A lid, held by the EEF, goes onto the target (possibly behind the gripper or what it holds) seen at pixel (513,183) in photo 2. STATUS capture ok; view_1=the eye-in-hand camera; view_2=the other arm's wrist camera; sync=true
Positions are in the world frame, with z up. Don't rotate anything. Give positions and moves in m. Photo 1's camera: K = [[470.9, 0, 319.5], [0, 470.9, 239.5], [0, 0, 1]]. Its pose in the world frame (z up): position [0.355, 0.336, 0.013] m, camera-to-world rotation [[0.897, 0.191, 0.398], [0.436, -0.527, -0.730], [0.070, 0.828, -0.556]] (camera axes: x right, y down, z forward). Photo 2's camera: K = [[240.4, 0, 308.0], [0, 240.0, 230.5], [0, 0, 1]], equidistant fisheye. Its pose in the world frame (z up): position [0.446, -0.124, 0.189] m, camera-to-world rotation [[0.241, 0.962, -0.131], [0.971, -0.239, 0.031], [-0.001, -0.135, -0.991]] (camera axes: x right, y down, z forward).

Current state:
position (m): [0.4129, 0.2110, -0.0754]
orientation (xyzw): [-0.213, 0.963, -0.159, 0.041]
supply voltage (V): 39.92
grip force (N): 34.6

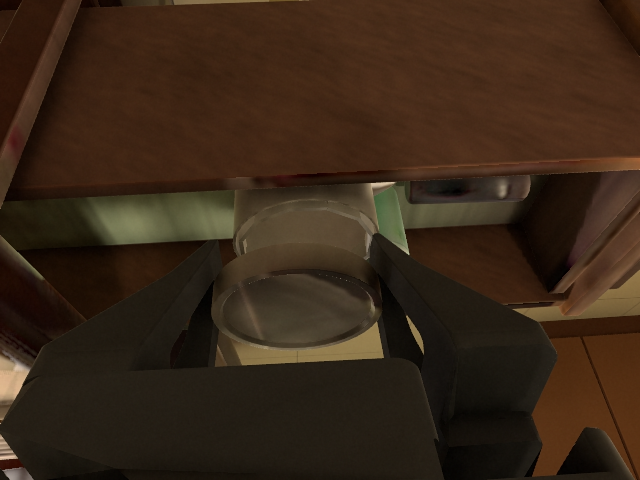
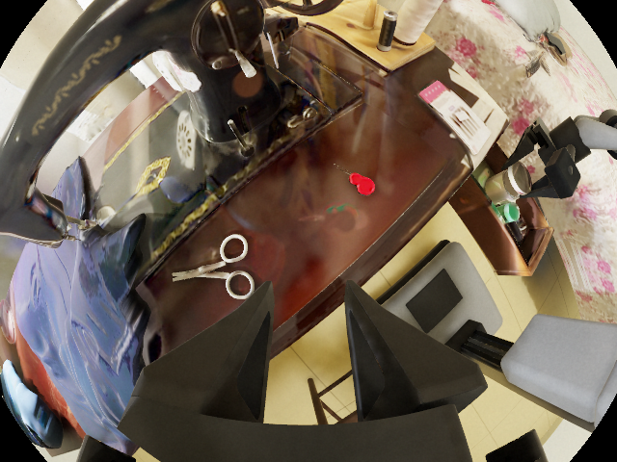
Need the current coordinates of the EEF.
[0.4129, 0.2110, -0.0754]
